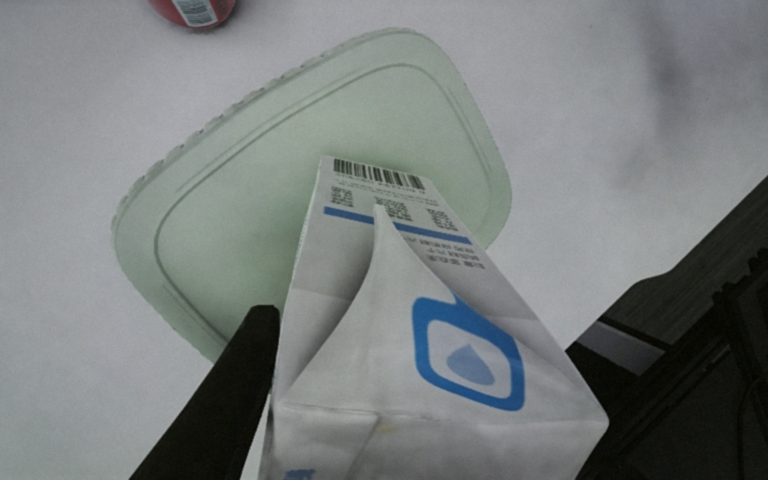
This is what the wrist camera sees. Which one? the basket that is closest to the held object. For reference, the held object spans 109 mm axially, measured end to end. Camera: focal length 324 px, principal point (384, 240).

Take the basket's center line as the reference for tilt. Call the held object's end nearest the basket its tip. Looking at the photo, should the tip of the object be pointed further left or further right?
It should be pointed further left.
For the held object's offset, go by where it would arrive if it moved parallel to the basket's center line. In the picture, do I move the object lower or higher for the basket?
Move it higher in the picture.
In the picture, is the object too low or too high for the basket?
It's too low in the picture.
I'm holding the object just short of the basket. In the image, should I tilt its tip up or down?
Down
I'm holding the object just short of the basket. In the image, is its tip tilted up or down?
Up
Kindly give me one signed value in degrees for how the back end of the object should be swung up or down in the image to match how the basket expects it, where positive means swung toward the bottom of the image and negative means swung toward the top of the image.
-16.5°
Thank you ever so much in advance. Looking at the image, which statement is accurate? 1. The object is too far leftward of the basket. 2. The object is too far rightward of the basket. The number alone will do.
2
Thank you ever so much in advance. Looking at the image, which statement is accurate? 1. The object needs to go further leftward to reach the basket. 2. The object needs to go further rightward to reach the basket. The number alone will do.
1
